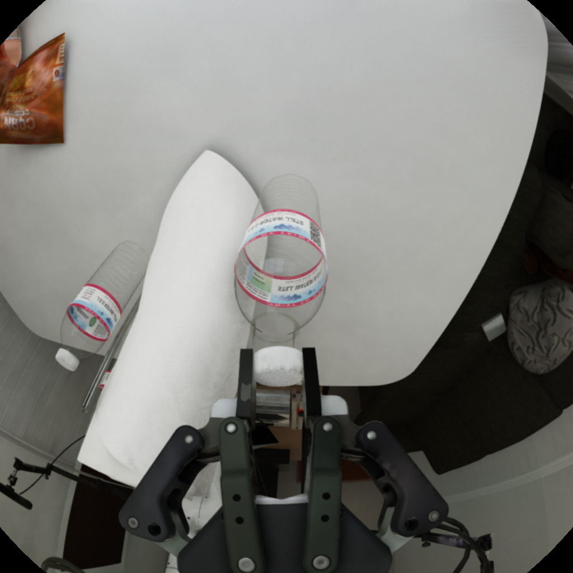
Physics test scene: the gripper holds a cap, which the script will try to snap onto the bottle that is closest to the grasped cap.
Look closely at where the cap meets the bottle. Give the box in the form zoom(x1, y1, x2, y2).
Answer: zoom(230, 310, 330, 410)
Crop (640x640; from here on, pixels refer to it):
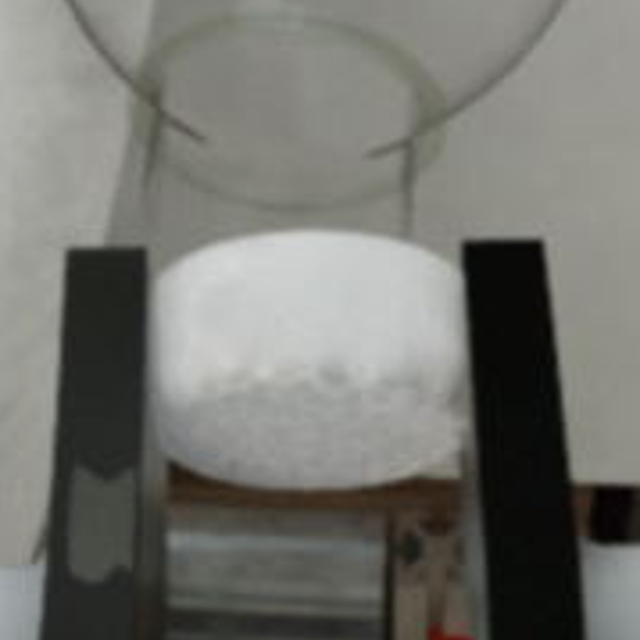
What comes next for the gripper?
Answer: Swing the cap's rear end 5 degrees to the left and 5 degrees toward the viewer, pivoting on its leading end. Move the cap 3.7 mm to the left and 6.6 mm toward the viewer. Then push it straight on.
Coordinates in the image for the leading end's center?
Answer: [311, 309]
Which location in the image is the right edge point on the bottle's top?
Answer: [410, 231]
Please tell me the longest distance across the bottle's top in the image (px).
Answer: 270 px
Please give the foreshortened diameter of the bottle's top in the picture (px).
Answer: 152 px
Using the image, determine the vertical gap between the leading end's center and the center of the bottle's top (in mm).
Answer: 4.4 mm
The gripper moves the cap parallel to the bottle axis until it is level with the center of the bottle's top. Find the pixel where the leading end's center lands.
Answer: [314, 266]
